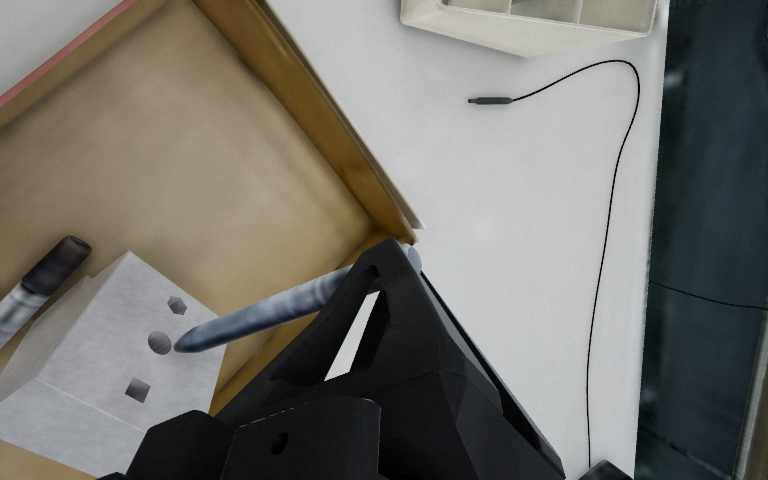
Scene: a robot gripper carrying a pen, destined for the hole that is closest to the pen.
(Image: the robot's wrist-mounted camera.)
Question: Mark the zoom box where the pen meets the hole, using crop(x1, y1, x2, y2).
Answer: crop(120, 280, 250, 410)
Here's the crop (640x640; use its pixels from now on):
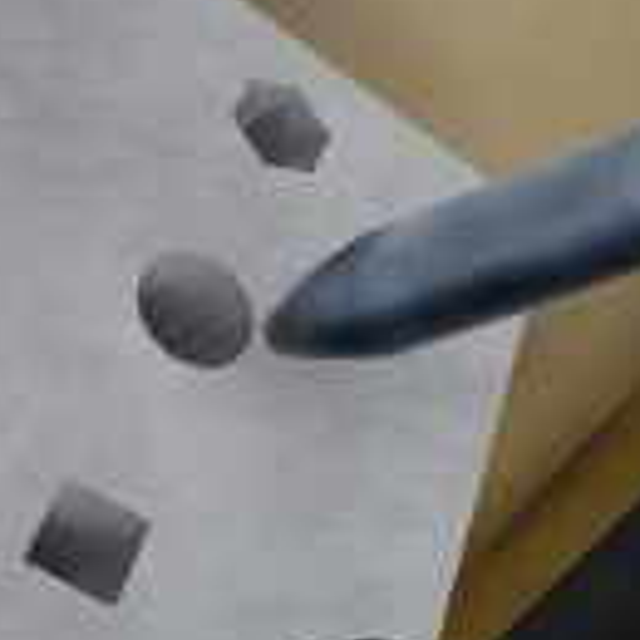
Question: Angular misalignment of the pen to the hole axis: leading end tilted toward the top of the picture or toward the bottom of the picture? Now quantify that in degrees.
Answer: Up, 7.7°
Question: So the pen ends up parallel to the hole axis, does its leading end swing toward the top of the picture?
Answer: No
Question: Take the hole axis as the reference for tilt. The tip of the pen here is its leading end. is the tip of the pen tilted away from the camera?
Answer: yes
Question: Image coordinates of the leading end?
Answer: [291, 327]
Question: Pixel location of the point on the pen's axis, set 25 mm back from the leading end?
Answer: [429, 276]
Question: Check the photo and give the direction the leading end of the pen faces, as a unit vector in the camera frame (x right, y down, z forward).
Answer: [-0.81, 0.34, 0.48]
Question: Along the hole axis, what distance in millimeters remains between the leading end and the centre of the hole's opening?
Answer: 9.0 mm
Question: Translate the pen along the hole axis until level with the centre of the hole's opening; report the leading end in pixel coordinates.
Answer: [233, 366]
